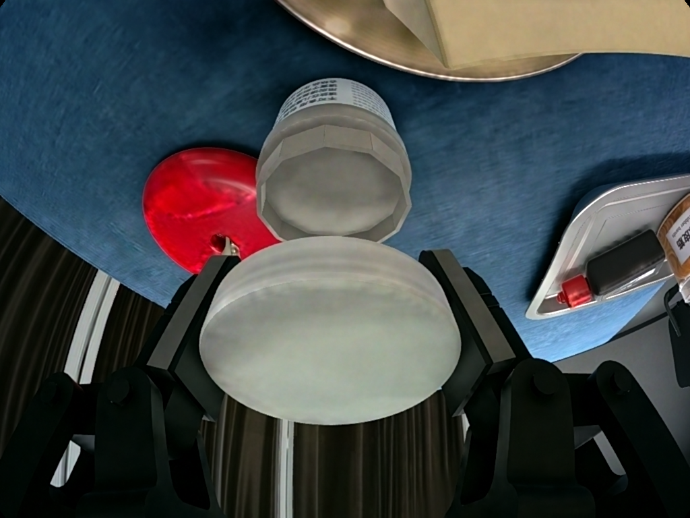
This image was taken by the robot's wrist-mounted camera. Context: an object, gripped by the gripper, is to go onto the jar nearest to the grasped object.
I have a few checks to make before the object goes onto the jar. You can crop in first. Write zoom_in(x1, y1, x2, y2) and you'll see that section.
zoom_in(210, 130, 570, 490)
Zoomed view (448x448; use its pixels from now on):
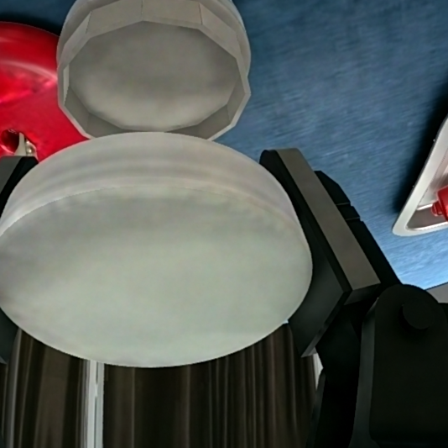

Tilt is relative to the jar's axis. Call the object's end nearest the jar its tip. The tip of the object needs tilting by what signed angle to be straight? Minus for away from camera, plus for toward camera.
+18°

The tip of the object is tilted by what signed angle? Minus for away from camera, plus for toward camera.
-18°

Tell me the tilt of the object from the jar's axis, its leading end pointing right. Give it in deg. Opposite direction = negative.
-1

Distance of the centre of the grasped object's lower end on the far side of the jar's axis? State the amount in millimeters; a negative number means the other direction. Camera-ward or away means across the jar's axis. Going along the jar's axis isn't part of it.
0.3

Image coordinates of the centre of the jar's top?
(152, 98)

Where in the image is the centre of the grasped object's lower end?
(149, 257)

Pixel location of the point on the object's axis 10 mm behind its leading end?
(149, 305)

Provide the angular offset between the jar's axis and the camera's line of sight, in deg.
45

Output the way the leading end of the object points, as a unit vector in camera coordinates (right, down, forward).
[-0.04, -0.60, 0.80]

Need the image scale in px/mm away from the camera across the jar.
3.0

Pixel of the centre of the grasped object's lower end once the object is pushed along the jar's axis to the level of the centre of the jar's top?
(151, 99)
